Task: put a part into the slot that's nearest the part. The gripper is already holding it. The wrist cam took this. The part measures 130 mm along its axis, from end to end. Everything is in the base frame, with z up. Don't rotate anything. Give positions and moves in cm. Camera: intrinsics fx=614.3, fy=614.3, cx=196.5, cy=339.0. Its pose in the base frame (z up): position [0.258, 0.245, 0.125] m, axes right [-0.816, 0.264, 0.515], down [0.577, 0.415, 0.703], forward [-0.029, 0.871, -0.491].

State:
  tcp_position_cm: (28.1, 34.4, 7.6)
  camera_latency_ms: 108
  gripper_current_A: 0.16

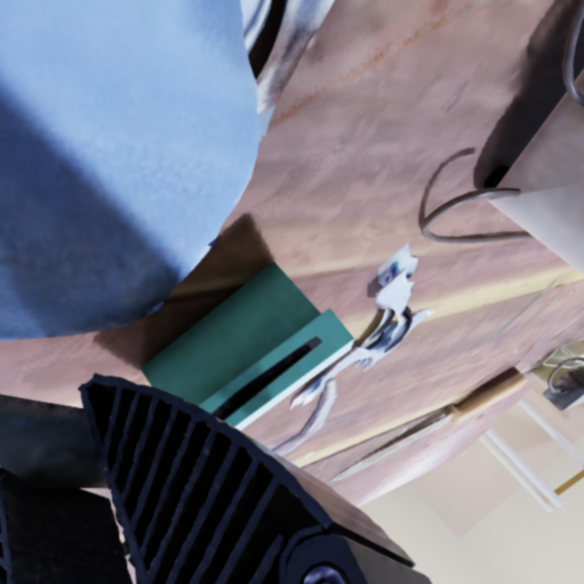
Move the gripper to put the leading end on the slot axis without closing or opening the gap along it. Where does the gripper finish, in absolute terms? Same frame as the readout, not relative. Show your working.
Now at (28.1, 34.4, 7.6)
Move by (0.1, -0.6, -2.1)
x: 28.1 + 0.1 = 28.2
y: 34.4 - 0.6 = 33.8
z: 7.6 - 2.1 = 5.5
=> (28.2, 33.8, 5.5)
